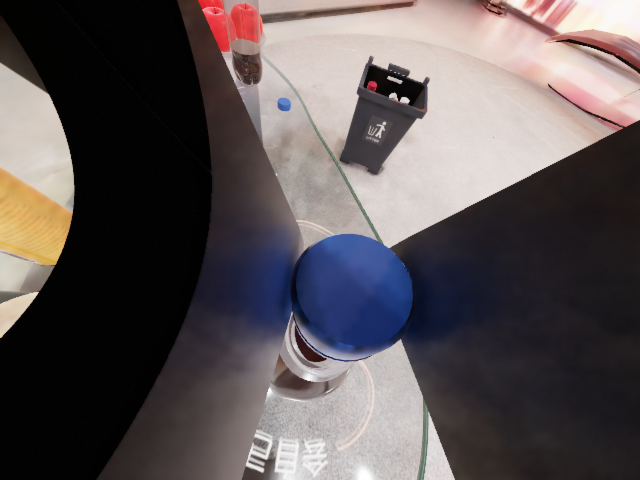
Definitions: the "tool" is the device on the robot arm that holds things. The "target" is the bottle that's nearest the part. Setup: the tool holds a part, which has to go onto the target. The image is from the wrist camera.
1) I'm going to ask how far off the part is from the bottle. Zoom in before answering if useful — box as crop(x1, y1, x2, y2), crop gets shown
crop(220, 220, 460, 460)
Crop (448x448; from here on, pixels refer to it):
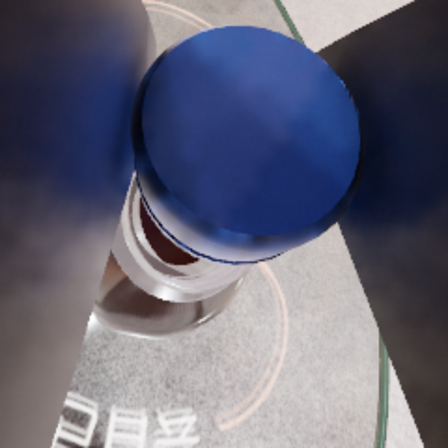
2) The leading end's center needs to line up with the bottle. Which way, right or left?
left
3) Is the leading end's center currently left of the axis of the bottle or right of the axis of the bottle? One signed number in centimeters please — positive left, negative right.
-0.33
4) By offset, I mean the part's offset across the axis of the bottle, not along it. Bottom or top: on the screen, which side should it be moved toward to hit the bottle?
bottom
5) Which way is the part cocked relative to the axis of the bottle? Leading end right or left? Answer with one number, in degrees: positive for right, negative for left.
7.1
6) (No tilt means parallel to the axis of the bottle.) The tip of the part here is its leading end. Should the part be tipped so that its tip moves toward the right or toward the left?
Its tip should move toward the left.
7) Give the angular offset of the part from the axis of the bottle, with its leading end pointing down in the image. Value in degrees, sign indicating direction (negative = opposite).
6.2
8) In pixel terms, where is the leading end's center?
[228, 157]
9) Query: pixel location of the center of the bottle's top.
[201, 203]
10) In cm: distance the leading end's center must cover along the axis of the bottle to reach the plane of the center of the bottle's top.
Can't tell exactly from nearly end-on: probably 0.00 to 1.10 cm. A side view would settle it.
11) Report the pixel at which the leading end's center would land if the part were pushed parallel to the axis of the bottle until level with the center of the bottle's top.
[219, 164]
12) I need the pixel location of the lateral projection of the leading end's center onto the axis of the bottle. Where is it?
[210, 200]
